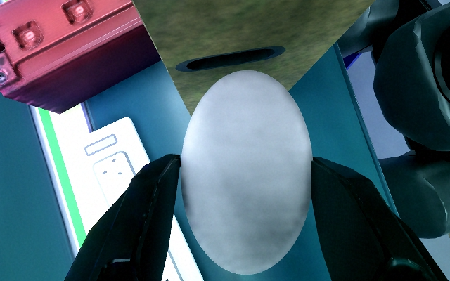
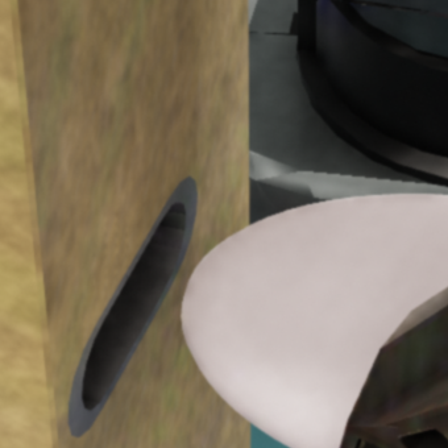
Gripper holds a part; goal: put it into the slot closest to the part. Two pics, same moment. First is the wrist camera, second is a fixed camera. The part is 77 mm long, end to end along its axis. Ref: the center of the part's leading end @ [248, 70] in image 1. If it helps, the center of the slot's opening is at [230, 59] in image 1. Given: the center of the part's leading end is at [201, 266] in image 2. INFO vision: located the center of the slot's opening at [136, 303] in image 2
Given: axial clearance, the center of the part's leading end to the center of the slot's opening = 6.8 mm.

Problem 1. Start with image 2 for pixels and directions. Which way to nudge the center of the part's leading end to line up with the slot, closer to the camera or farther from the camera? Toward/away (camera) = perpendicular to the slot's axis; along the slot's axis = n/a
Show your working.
Image 2: leading end at [201, 266], slot at [136, 303]
Image 1: leading end at [248, 70], slot at [230, 59]
Let g be the gap along the axis, d the offset away from image 2's camera, and s the offset downward in image 2
s ≈ -6.3 mm
In image 2 it looks 7.2 mm out along the axis: 0.95 g + 0.3 d = 7.2
In image 1 it looks 6.3 mm across the axis (right is positive): 0.66 d - 0.75 s = 6.3
Solving: g = 6.8 mm, d = 2.4 mm
Answer: closer

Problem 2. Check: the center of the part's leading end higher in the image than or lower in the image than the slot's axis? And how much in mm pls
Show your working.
Leading end at [201, 266], slot at [136, 303]
Gap along the axis ≈ 6.8 mm
Pushed straight in, it lands at [151, 256]
Its miss has a component of 48.9 px up in the image
Scale that way ≈ 7.8 px/mm
Offset = 48.9 / 7.8 = 6.3 mm
Answer: higher, 6.3 mm

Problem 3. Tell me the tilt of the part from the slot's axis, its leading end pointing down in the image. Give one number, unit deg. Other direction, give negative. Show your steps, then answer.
Leading end at [201, 266]
20 mm back along its center line: [340, 306]
If it were straight, that would be at [353, 296]
The difference has a component of 12.3 px down in the image
At about 8.13 px/mm, that's 12.3 / 8.13 = 1.5 mm
Its tail end leans asin(1.5 / 20) = 4° that way, so its leading end points up in the image
Answer: -4

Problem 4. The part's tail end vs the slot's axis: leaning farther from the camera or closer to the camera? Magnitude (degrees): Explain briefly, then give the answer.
If it were straight, the part would be seen about 74° from end-on
It's seen about 62° from end-on
Its tail end leans 74 - 62 = 12° closer to the camera, so its leading end points farther from the camera
Answer: closer, 12°
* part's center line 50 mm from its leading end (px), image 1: [246, 197]
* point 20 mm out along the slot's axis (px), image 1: [239, 106]
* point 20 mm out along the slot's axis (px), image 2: [285, 334]
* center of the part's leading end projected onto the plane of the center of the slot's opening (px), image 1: [245, 54]

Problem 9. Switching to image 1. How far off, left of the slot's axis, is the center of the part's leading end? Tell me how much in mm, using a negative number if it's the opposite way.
-6.4

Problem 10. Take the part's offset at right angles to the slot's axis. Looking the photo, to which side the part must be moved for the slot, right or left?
Left

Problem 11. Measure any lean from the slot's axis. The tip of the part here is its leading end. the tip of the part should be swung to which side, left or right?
left
